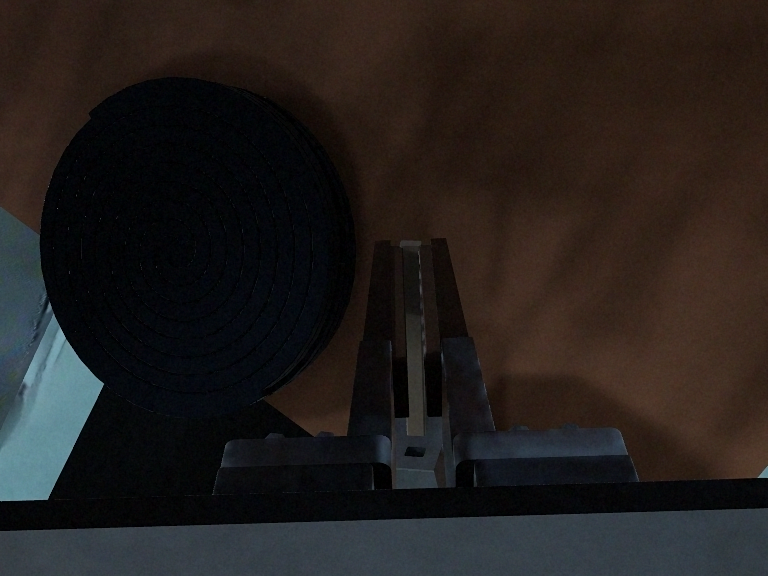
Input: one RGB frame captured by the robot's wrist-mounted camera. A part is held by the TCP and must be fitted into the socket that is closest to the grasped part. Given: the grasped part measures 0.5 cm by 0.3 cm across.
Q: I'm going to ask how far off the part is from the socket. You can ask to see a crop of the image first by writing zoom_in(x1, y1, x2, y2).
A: zoom_in(330, 330, 510, 510)
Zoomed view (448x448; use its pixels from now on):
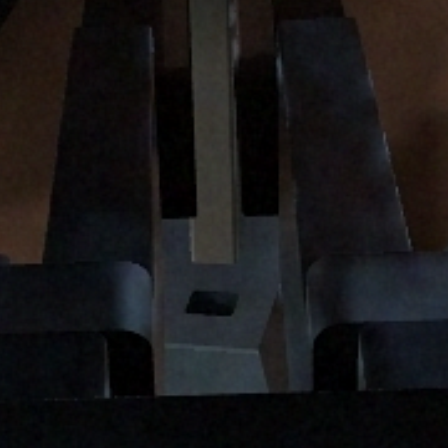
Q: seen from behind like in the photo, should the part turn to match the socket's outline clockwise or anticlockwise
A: clockwise
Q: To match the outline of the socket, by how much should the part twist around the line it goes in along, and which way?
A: Clockwise, 10°.
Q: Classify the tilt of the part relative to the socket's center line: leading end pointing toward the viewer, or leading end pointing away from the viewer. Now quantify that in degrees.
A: toward, 4°
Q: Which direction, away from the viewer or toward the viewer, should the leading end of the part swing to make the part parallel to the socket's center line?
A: away
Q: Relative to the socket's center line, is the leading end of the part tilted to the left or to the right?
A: left
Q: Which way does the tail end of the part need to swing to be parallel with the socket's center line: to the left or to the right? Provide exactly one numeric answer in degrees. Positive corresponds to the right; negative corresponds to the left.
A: -10
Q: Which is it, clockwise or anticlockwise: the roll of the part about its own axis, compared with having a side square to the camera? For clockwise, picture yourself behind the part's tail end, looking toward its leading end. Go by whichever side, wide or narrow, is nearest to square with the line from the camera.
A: clockwise
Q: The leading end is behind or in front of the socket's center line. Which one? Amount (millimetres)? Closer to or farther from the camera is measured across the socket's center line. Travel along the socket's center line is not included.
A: in front, 2.4 mm
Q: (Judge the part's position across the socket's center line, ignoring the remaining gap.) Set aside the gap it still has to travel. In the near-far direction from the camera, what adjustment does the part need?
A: Move it farther from the camera.
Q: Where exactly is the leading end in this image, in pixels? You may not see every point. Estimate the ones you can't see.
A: (215, 254)
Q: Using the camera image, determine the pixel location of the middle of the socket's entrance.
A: (212, 303)
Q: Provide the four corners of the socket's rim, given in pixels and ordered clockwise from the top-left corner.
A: (192, 289), (240, 293), (232, 316), (183, 313)
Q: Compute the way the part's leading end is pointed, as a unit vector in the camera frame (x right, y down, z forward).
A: [0.04, 0.89, 0.46]
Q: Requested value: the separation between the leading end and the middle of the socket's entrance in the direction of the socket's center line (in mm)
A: 9.0 mm
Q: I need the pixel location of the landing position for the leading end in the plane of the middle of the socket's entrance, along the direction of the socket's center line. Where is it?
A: (230, 314)
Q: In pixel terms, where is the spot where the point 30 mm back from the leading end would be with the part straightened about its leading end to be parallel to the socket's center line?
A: (160, 38)
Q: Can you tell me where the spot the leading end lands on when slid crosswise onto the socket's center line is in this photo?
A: (196, 244)
